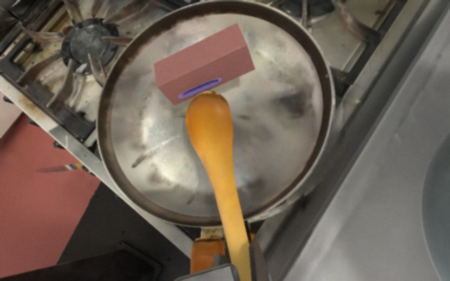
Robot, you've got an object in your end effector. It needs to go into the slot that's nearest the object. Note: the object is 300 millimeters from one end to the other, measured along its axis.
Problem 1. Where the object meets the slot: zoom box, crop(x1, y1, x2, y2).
crop(160, 50, 320, 210)
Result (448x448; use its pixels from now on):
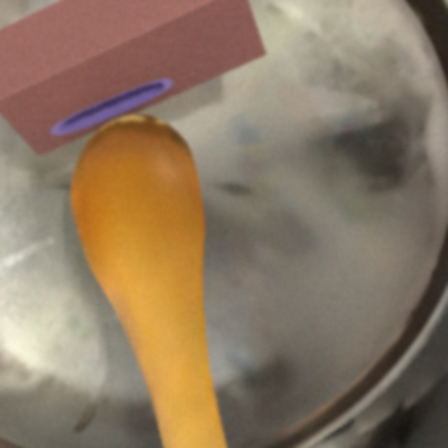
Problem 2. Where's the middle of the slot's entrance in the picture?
[111, 107]
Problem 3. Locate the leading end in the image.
[116, 121]
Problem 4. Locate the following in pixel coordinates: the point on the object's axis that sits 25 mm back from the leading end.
[128, 172]
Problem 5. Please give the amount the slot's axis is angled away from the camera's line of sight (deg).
46
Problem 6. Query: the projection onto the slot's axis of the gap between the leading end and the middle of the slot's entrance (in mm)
4.0
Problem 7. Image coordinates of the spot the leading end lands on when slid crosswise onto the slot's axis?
[113, 115]
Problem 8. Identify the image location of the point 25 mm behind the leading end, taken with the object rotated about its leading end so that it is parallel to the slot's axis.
[130, 173]
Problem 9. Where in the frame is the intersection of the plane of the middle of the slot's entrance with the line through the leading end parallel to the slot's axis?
[114, 113]
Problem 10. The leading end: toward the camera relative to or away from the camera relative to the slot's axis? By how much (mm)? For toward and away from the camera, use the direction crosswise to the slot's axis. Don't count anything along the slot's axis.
3.4 mm away
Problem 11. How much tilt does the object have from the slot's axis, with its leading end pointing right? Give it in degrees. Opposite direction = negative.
1
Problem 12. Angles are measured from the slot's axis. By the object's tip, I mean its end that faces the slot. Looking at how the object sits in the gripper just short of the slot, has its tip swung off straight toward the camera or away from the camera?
Its tip has swung 2° away from the camera.
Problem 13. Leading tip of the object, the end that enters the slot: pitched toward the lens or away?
Away
